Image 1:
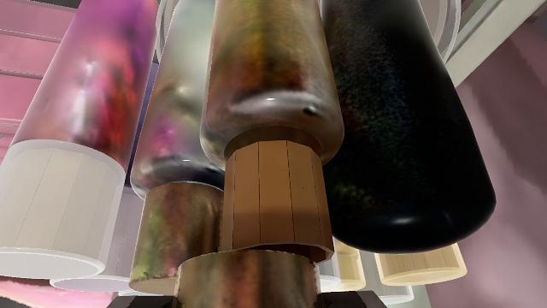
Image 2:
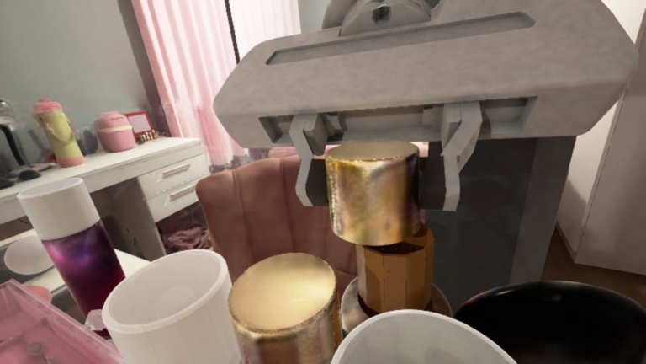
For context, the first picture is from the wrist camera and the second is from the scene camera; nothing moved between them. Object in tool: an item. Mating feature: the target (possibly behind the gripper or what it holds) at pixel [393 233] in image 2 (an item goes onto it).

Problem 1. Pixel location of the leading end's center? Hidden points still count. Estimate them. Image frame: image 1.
(249, 271)
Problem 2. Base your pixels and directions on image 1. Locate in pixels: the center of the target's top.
(278, 259)
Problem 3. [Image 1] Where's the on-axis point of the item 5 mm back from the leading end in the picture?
(249, 290)
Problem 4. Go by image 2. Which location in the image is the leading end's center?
(374, 222)
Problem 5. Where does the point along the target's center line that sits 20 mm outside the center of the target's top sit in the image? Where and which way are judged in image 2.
(393, 192)
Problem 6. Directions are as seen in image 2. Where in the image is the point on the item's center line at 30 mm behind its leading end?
(371, 159)
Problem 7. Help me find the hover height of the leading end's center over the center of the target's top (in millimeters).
3.7 mm
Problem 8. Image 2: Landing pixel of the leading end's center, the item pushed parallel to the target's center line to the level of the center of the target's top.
(374, 229)
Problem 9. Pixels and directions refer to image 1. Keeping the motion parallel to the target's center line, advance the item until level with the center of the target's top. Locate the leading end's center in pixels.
(249, 258)
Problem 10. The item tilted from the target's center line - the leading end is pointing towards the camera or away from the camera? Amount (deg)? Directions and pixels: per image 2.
towards, 3°
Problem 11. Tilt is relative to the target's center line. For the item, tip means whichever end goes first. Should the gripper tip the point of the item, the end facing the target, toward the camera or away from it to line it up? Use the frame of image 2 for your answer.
Away from it
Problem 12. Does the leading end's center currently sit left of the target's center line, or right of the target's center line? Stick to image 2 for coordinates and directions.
left
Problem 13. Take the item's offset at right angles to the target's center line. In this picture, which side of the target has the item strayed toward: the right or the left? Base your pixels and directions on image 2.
It has strayed toward the left.
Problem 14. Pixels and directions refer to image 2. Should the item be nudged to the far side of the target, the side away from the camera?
No
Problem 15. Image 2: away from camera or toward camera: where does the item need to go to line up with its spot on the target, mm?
toward camera, 2.8 mm
